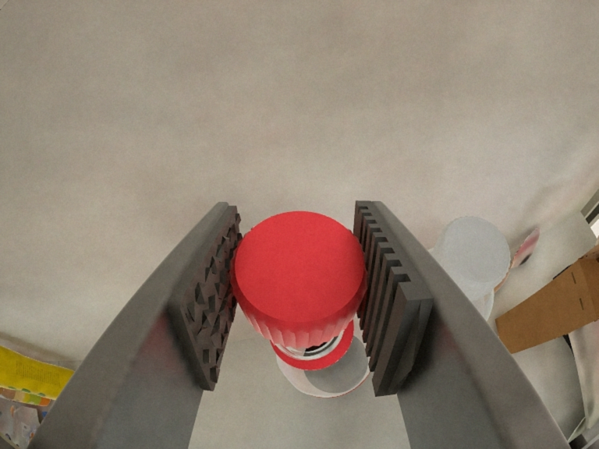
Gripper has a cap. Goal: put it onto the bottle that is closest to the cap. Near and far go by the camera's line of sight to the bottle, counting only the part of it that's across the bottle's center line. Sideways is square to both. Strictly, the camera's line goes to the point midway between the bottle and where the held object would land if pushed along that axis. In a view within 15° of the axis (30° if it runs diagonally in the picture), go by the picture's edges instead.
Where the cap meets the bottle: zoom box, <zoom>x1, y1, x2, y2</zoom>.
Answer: <zoom>170, 200, 370, 400</zoom>
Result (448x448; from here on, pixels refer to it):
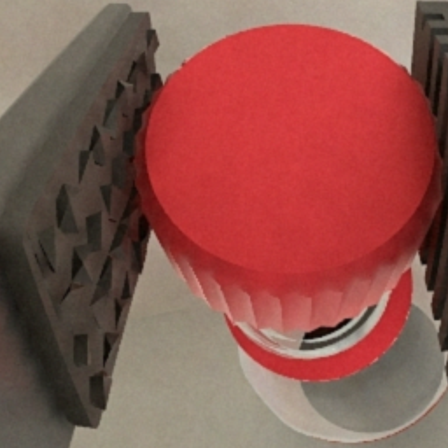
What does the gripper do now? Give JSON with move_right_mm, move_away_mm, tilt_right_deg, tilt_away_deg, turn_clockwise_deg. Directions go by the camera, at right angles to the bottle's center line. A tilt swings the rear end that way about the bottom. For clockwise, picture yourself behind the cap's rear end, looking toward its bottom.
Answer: {"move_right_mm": -2.9, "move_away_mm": -0.5, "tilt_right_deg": -11, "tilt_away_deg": 1, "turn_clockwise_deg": 0}
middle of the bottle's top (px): (300, 264)
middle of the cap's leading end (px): (291, 206)
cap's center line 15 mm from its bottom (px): (290, 140)
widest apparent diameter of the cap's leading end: 262 px
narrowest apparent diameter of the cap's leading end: 235 px
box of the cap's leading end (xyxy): [161, 98, 422, 335]
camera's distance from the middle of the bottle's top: 9.0 cm
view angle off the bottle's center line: 17.1°
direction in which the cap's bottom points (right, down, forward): [0.01, 0.63, 0.78]
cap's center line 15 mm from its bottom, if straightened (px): (262, 153)
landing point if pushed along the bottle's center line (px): (315, 251)
